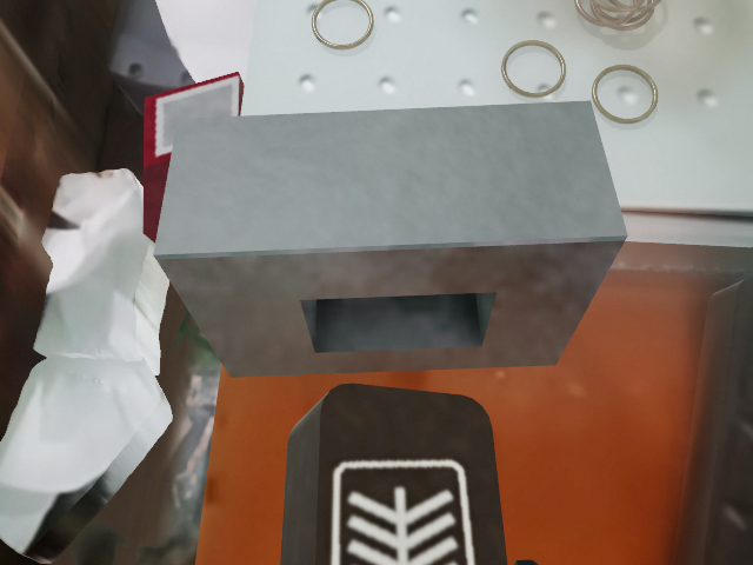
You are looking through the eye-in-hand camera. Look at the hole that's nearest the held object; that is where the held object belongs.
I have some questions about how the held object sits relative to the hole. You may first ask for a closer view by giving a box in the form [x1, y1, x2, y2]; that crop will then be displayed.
[220, 125, 660, 565]
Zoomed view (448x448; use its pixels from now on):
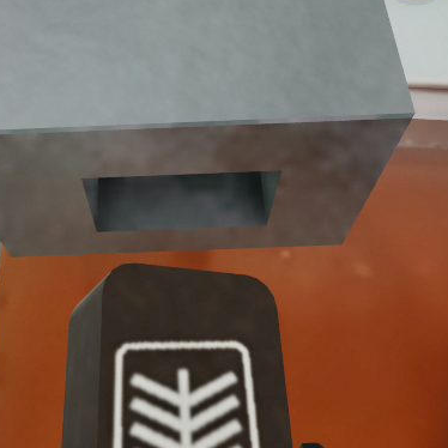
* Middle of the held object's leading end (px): x=169, y=286
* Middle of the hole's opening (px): x=181, y=203
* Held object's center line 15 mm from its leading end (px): x=172, y=364
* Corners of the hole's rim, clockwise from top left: x=81, y=178, x=281, y=170, x=266, y=225, x=96, y=232
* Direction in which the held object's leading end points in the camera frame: [-0.03, -0.88, 0.48]
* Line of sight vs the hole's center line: 64°
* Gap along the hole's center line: 0.0182 m
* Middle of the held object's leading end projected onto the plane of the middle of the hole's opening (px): x=166, y=204
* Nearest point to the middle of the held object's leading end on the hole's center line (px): x=185, y=286

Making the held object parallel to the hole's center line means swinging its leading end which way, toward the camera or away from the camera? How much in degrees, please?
1° away

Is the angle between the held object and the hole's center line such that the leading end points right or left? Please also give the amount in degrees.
0°

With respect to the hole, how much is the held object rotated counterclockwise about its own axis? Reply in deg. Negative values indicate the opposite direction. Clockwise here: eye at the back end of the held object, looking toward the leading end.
-24

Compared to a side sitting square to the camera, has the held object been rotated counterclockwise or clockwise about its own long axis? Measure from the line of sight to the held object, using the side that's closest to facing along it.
Clockwise
